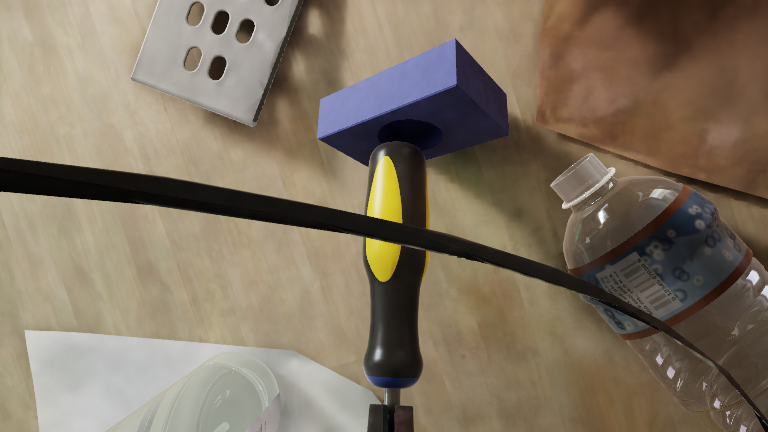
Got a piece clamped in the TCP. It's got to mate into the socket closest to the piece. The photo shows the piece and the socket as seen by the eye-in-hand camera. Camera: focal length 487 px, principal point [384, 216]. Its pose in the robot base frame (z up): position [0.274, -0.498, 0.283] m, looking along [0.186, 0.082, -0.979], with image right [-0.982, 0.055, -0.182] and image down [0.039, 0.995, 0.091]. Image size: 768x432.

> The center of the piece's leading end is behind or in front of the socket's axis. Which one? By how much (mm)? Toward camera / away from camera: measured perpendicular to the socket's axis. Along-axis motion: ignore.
0 mm

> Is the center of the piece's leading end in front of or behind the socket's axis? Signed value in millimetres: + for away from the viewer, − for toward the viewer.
0

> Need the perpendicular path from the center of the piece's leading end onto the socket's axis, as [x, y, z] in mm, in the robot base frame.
[-5.1, 0.3, -0.6]

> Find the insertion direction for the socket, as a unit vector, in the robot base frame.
[0.00, -0.91, -0.42]

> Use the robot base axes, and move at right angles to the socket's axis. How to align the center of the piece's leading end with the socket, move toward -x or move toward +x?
-x

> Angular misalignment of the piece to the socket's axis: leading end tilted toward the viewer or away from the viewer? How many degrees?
5° toward

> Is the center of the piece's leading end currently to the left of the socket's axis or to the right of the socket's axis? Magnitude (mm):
5 mm left
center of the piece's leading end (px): [397, 146]
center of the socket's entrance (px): [409, 136]
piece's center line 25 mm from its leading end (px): [396, 201]
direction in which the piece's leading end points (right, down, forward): [0.03, -0.97, 0.26]
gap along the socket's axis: 5 mm
